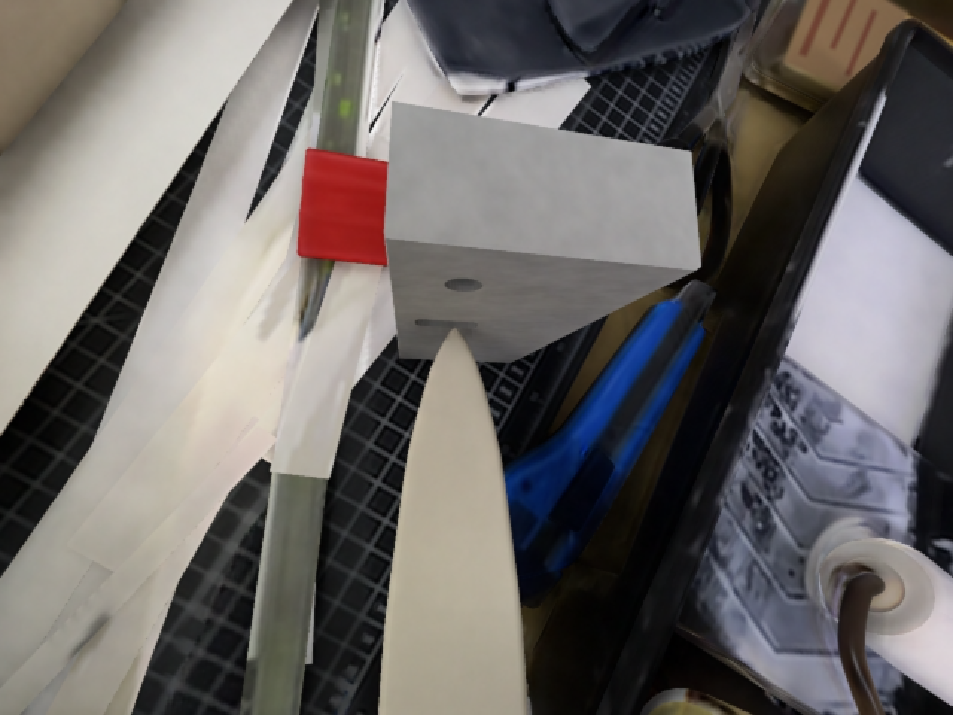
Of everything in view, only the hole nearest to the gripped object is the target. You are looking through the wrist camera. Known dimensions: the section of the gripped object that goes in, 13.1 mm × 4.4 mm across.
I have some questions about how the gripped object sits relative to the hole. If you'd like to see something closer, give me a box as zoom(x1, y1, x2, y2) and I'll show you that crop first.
zoom(270, 240, 550, 520)
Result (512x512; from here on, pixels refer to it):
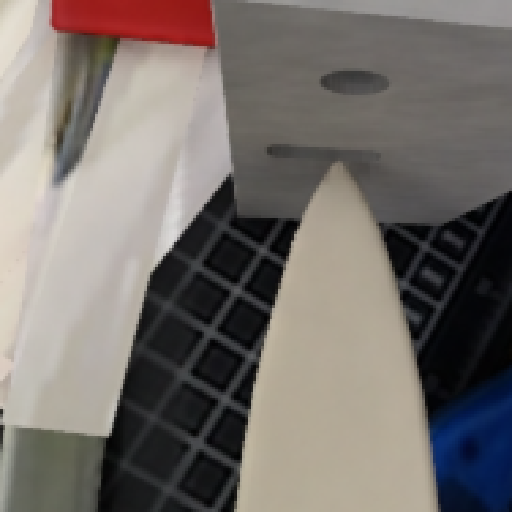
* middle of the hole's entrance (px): [324, 154]
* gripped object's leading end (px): [339, 163]
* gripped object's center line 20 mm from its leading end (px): [338, 307]
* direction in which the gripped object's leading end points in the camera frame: [-0.02, -0.92, 0.38]

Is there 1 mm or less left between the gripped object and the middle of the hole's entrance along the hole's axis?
yes
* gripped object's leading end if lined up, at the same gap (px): [323, 159]
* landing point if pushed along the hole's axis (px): [339, 157]

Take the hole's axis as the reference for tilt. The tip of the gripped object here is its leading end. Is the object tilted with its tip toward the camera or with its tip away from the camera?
It's tilted 13° with its tip away from the camera.

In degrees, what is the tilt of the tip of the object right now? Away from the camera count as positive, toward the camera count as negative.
+13°

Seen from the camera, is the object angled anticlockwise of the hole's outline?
Yes

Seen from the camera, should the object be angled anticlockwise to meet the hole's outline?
No

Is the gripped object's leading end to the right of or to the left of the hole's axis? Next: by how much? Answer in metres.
0.0021 m right

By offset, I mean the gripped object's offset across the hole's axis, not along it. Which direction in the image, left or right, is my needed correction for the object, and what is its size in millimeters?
Left, 2.1 mm

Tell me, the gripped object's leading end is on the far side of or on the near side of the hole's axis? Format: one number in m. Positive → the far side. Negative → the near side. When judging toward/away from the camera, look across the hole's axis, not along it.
0.0015
